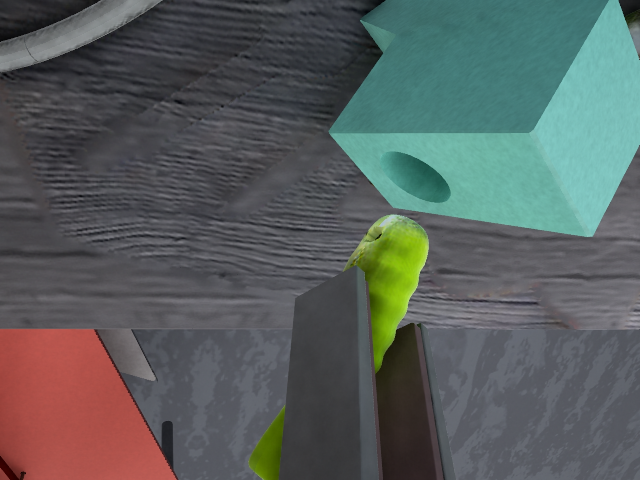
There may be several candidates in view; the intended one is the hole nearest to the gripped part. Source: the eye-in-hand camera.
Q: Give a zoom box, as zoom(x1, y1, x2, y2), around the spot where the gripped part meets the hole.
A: zoom(310, 130, 540, 360)
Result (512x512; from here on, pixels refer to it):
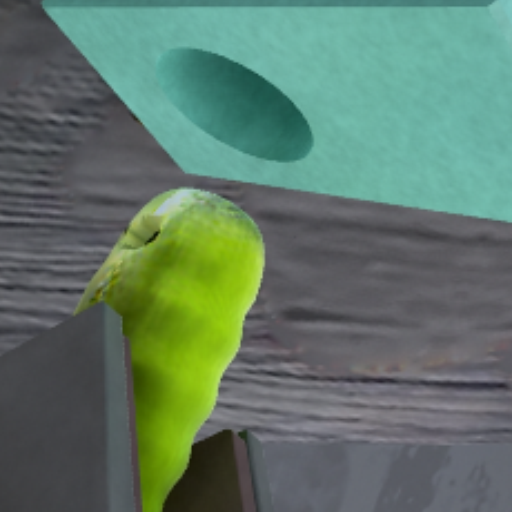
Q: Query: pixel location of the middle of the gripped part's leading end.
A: [218, 207]
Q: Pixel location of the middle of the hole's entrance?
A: [232, 106]
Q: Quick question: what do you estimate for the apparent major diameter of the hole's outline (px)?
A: 179 px
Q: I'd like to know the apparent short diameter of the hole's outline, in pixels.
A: 77 px
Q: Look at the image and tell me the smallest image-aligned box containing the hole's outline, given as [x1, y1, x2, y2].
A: [155, 47, 313, 161]
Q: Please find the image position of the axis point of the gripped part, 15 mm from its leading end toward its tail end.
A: [167, 308]
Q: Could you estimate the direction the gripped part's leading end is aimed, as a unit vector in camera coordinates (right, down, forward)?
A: [0.46, -0.85, 0.25]
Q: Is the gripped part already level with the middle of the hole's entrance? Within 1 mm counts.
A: No
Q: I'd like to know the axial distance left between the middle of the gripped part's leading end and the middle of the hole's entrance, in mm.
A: 12 mm
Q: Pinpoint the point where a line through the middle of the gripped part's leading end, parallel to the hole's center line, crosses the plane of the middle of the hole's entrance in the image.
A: [262, 136]
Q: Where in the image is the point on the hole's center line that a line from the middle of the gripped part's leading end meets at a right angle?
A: [186, 178]
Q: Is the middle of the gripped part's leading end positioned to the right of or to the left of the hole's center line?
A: Right
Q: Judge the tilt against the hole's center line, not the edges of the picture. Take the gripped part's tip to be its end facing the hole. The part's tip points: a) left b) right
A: a
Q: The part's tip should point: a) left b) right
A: b
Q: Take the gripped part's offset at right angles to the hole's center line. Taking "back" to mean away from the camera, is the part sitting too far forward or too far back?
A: too far back
